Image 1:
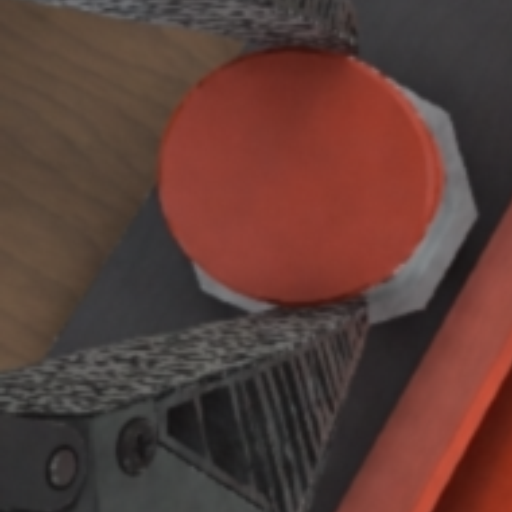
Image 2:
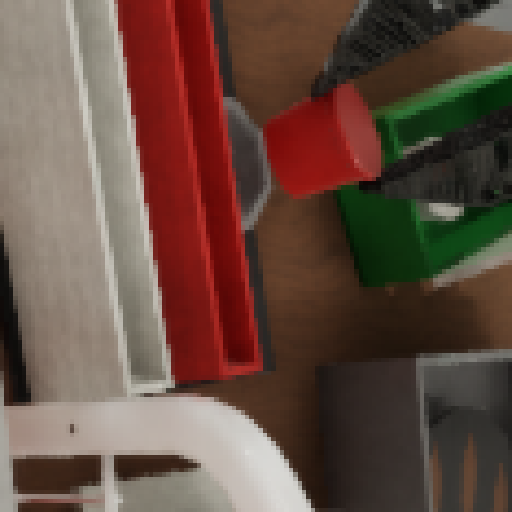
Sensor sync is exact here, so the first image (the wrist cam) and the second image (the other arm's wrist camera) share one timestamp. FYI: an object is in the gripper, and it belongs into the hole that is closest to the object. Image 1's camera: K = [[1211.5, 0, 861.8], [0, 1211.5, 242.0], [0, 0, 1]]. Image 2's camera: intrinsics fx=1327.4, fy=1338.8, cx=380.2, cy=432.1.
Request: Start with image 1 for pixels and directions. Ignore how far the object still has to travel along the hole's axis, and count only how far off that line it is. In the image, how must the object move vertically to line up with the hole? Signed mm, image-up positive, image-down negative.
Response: -4 mm

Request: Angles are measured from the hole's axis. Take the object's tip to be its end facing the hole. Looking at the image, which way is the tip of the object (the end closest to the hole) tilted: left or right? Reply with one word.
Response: right
